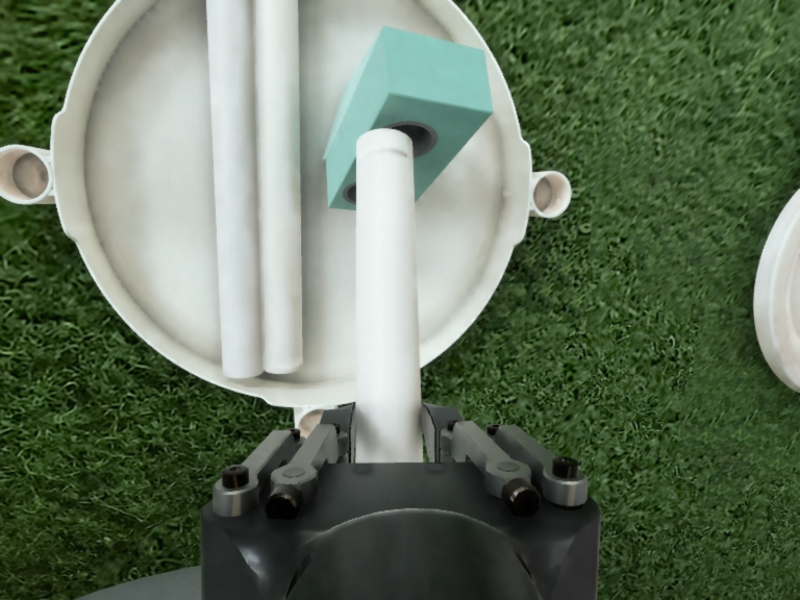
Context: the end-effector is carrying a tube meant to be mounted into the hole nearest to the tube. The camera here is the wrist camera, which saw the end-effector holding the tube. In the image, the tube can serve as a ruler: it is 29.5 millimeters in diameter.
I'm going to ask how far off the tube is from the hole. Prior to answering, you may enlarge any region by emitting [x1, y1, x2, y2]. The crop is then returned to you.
[250, 50, 550, 350]
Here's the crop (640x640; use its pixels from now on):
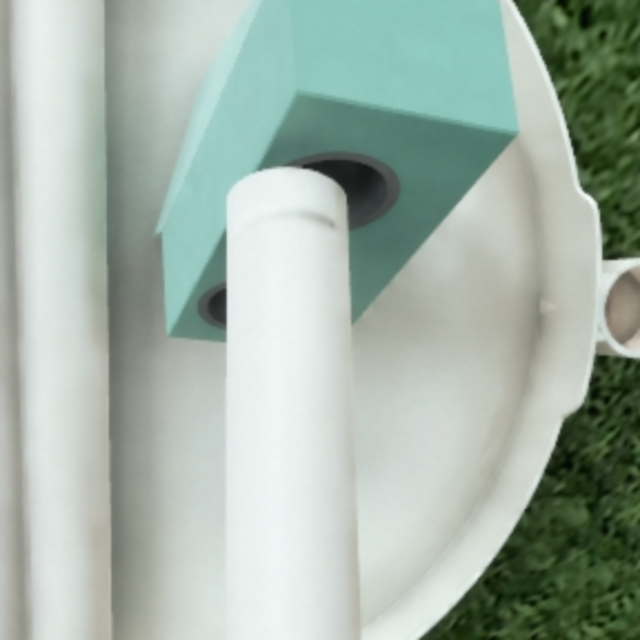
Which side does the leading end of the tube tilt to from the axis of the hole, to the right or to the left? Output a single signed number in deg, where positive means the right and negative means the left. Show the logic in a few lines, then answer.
Leading end at [286, 202]
50 mm back along its center line: [289, 390]
If it were straight, that would be at [302, 390]
The difference has a component of 12.3 px to the left
At about 4.28 px/mm, that's 12.3 / 4.28 = 2.9 mm
Its back end leans asin(2.9 / 50) = 3° that way, so its leading end points to the right
Answer: 3
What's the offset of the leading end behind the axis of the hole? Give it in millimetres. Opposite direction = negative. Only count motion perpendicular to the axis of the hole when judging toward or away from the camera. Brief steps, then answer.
Leading end at [286, 202], hole at [329, 195]
Gap along the axis ≈ 6.2 mm
Pushed straight in, it lands at [285, 180]
Its miss has a component of 19.2 px toward the viewer
Scale that way ≈ 2.31 px/mm
Offset = 19.2 / 2.31 = 8.3 mm
Answer: -8.3
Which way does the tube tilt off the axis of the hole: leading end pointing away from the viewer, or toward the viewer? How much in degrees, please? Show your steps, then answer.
If it were straight, the tube would be seen about 57° from end-on
It's seen about 57° from end-on
Its back end leans 57 - 57 = 0°
Answer: 0°
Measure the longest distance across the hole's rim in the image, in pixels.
119
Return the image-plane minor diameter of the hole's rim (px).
68
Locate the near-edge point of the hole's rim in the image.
[327, 159]
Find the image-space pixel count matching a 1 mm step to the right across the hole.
3.9
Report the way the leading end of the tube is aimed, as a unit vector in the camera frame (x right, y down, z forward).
[-0.02, -0.96, 0.27]
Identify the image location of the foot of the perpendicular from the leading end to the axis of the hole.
[331, 217]
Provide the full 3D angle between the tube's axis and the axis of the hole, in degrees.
3
